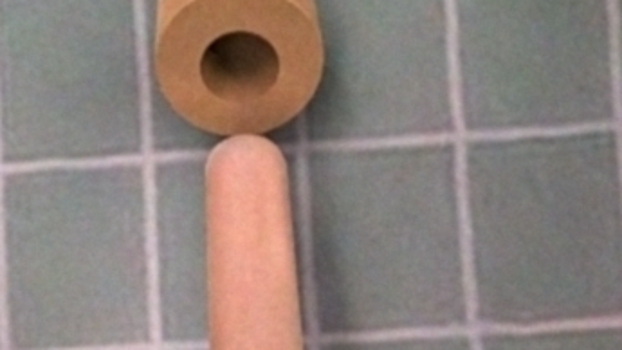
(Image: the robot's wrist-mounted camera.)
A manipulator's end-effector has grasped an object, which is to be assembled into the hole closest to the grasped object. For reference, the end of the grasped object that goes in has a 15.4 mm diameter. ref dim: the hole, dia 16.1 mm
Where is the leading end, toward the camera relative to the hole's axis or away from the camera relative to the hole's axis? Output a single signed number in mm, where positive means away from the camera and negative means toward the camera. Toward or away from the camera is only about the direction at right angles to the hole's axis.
+5.8

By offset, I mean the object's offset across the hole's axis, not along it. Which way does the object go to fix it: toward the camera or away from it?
Toward the camera, 5.8 mm.

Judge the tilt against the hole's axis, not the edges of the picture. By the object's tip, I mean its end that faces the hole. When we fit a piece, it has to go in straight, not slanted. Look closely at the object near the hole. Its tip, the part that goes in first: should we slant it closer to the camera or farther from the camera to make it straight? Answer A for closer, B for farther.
B

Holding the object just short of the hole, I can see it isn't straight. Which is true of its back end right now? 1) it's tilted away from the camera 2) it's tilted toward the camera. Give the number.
1

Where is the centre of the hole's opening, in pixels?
(239, 68)

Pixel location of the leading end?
(244, 154)

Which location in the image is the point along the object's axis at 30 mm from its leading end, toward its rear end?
(252, 282)

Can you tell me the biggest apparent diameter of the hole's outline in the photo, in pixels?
80 px

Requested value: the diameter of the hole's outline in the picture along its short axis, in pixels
71 px

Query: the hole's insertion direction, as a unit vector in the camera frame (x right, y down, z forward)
[-0.04, -0.80, 0.59]

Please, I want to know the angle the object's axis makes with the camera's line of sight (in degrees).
46 deg

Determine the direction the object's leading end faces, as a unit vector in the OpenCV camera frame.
[-0.04, -0.86, 0.50]

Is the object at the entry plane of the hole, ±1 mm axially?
no

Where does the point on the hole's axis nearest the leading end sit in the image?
(243, 130)

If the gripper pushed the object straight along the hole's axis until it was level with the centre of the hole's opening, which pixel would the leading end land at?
(240, 92)

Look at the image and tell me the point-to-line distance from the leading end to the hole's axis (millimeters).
5.8 mm
